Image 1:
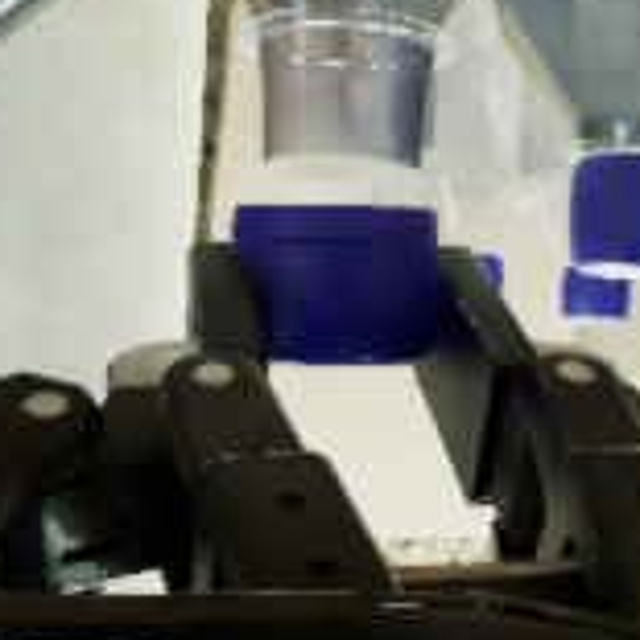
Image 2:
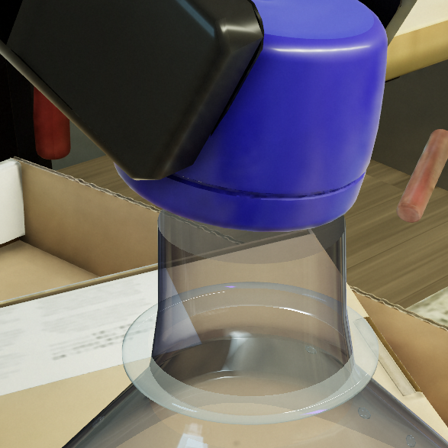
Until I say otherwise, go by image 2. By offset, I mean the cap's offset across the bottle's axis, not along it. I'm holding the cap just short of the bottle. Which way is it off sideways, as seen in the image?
Left.
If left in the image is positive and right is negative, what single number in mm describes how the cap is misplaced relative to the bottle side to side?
+1.7 mm
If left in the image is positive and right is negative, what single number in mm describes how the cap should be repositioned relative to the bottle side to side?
-1.7 mm
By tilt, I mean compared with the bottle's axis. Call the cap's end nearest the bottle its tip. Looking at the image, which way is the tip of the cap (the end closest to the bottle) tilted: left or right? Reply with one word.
left
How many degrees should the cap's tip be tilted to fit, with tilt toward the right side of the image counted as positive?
8°
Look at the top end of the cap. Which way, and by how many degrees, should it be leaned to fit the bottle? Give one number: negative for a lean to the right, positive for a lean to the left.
+8°
